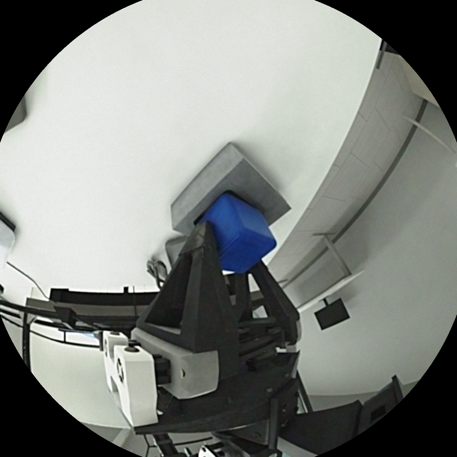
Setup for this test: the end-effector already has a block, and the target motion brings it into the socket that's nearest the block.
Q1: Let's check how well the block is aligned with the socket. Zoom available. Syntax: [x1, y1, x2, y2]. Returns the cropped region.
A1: [170, 170, 290, 290]
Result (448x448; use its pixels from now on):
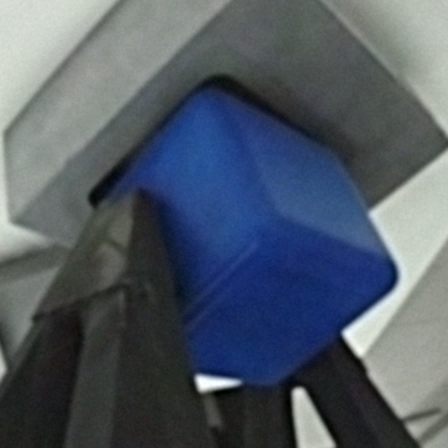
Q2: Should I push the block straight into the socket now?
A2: No. Roll the block 6° clockwise, as seen from its tail end. Then slide it straight in.
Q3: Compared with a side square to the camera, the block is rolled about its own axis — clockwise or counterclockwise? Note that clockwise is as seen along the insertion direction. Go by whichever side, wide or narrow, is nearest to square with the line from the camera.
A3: Counterclockwise
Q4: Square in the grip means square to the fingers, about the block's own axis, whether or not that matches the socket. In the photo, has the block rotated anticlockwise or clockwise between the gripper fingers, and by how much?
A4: It has rotated 6° anticlockwise between the fingers.
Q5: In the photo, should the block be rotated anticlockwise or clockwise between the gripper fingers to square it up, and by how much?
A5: It should be rotated 6° clockwise between the fingers.
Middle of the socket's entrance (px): [213, 176]
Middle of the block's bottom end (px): [213, 178]
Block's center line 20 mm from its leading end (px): [240, 248]
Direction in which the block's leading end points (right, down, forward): [-0.27, -0.73, 0.63]
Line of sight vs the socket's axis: 48°
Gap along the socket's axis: 0.7 mm
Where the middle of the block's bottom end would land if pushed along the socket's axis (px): [212, 176]
